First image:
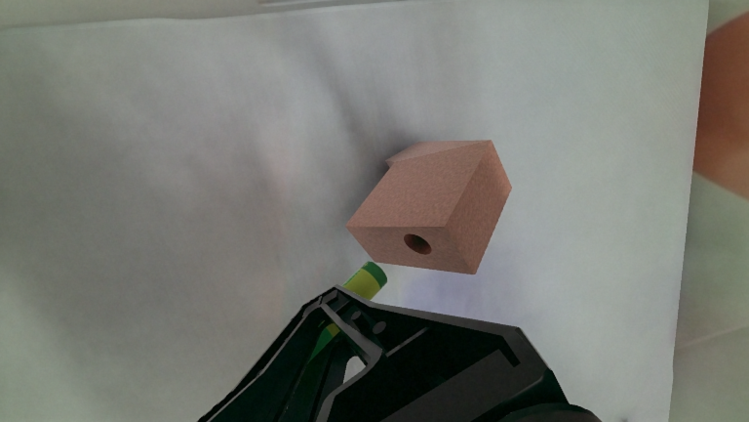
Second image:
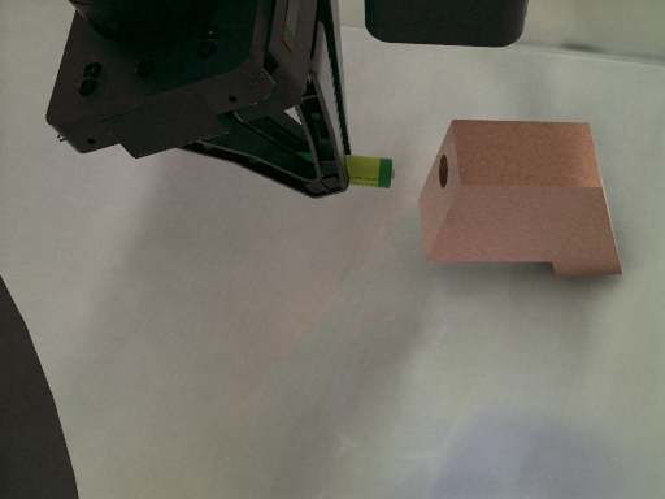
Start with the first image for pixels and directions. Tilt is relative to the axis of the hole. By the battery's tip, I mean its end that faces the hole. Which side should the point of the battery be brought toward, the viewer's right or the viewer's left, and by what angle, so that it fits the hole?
The viewer's left, 11°
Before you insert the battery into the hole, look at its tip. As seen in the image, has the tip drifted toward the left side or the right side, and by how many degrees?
The right side, 11 degrees
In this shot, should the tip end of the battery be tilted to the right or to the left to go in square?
It should be tilted to the left.
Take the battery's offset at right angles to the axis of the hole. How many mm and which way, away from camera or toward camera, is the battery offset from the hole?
3.5 mm away from the camera.
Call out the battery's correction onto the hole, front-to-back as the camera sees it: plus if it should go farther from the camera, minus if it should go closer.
-3.5 mm
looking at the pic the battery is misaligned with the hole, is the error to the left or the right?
to the left
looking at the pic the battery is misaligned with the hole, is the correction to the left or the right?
to the right
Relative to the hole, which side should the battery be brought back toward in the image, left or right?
Right
